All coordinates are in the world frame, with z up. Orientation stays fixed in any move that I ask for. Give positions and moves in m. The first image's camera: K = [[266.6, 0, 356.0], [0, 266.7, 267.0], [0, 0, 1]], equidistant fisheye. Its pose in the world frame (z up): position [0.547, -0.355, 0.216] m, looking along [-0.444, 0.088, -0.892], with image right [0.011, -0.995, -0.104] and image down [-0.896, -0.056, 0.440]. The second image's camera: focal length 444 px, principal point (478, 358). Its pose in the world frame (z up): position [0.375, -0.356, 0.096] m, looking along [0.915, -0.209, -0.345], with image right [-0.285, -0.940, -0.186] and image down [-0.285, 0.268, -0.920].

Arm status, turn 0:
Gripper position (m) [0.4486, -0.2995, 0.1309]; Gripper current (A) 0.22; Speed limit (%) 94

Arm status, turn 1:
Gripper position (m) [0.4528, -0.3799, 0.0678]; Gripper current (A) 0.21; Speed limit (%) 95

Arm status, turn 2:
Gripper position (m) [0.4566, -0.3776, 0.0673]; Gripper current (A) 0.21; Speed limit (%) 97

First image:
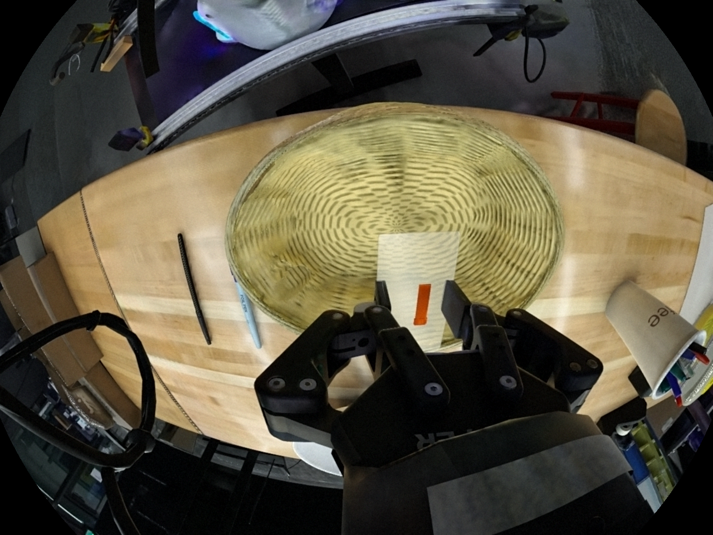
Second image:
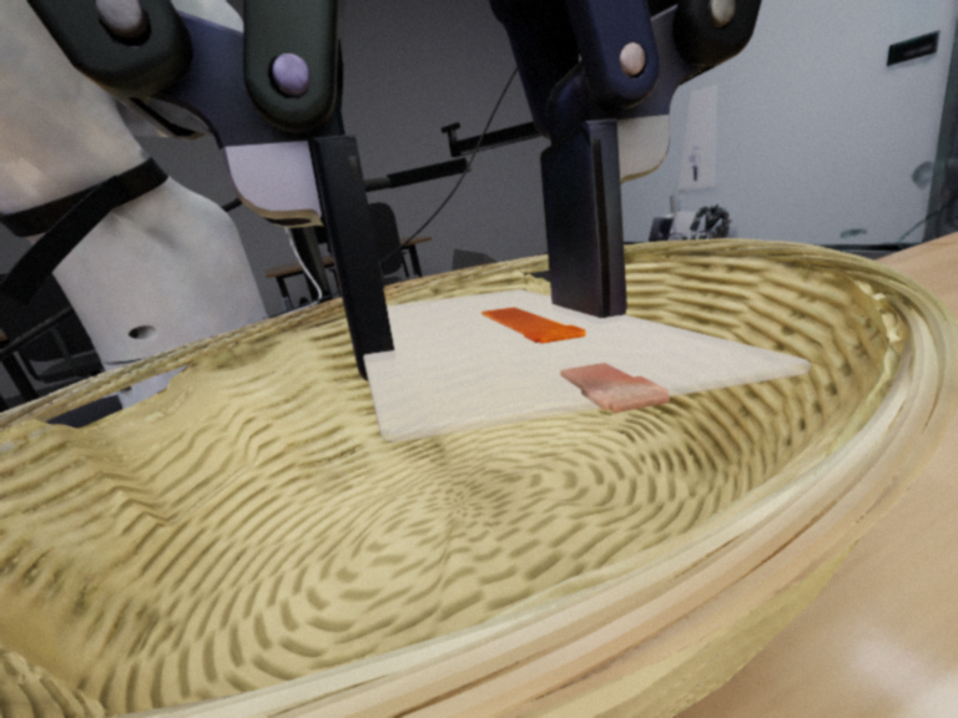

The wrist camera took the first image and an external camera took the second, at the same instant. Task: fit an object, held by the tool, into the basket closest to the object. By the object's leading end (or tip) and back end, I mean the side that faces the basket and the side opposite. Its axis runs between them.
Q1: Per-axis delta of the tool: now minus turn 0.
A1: [0.0080, -0.0781, -0.0636]

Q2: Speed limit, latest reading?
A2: 97%

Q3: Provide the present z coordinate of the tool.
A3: 0.0673 m
